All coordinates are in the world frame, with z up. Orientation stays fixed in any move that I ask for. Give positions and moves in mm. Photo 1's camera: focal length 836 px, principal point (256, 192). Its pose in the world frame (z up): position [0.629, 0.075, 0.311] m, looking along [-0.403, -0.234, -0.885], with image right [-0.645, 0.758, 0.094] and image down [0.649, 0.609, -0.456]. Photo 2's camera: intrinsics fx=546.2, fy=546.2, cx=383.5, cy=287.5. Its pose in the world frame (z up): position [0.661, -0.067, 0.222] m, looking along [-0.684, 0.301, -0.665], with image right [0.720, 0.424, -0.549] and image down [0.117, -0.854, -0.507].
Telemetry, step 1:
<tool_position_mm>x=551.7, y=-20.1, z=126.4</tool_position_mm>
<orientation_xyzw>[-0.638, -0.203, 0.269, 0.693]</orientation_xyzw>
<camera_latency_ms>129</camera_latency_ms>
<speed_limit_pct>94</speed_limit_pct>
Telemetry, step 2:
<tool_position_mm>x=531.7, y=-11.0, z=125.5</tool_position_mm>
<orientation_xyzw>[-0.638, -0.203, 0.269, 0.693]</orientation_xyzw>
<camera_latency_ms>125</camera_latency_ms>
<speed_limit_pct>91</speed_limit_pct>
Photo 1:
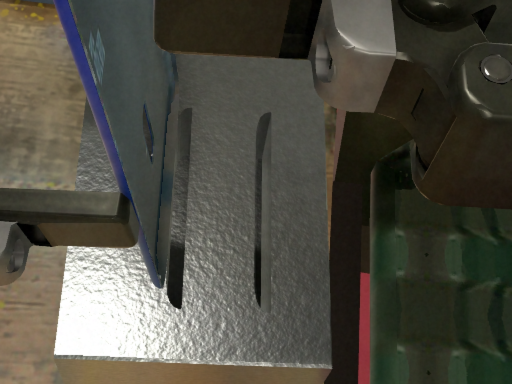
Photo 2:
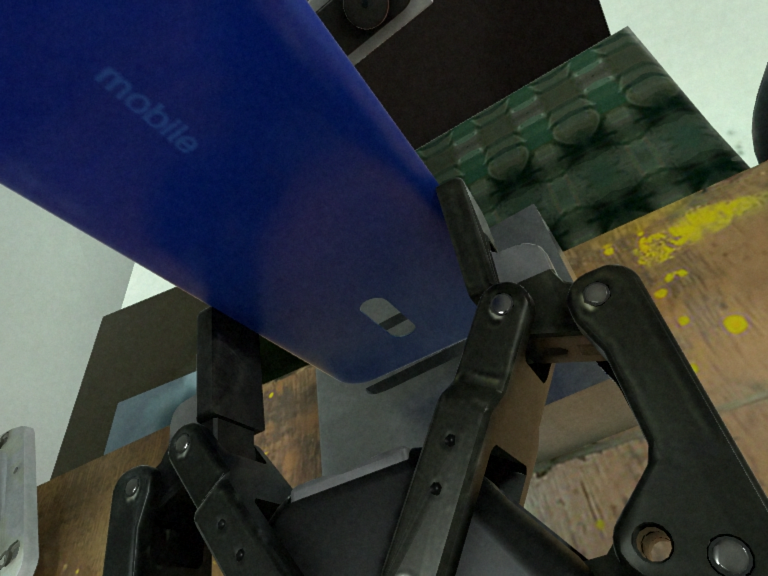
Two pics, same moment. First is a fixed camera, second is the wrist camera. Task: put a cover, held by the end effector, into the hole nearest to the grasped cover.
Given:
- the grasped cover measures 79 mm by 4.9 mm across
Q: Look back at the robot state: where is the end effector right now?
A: x=531.7, y=-11.0, z=125.5

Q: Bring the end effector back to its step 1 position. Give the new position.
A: x=551.7, y=-20.1, z=126.4

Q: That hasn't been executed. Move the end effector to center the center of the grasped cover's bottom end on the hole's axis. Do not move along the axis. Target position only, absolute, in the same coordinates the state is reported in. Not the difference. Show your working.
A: Now at x=531.7, y=-11.0, z=125.5
Move by x=-3.2, y=3.1, z=0.0
x: 531.7 - 3.2 = 528.5
y: -11.0 + 3.1 = -7.9
z: 125.5 + 0.0 = 125.5
Final answer: x=528.5, y=-7.9, z=125.5

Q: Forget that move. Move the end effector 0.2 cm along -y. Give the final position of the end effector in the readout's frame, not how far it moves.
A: x=531.7, y=-13.0, z=125.5

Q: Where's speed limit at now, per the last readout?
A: 91%
